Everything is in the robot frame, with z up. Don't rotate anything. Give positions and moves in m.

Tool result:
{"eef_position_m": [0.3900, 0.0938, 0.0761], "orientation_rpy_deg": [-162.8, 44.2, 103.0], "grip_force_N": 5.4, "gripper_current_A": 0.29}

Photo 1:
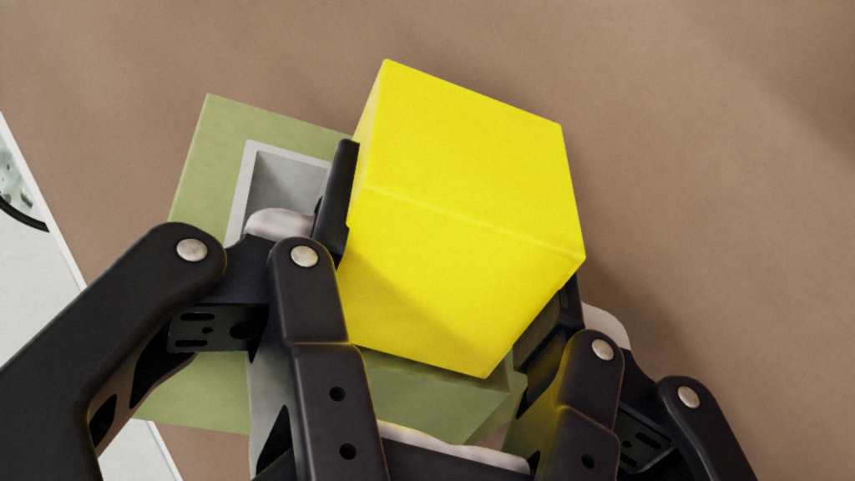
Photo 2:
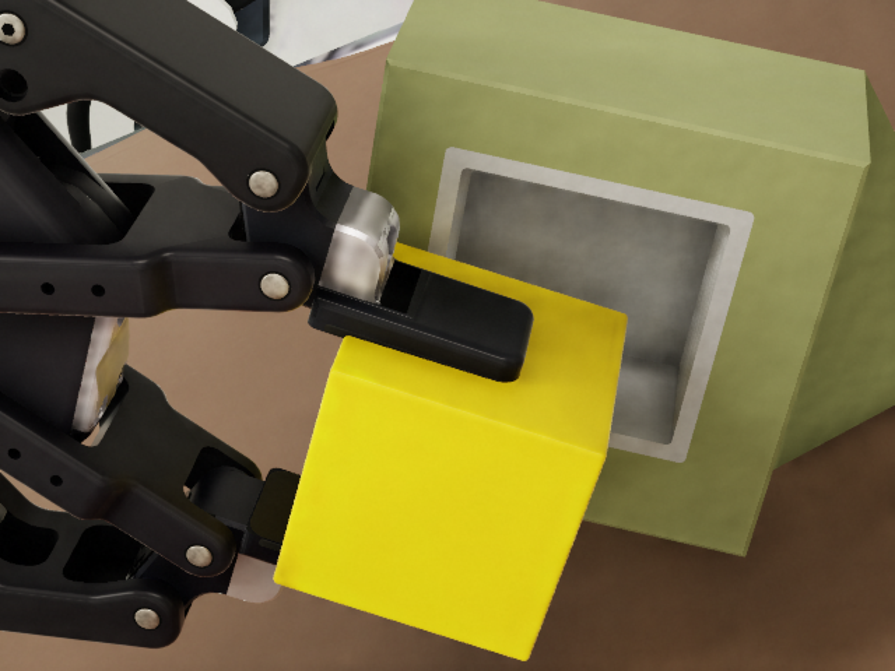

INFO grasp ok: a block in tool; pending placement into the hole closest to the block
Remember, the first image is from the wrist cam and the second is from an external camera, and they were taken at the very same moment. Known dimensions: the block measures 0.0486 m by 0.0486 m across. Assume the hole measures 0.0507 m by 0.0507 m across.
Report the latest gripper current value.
0.29 A
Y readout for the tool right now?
0.0938
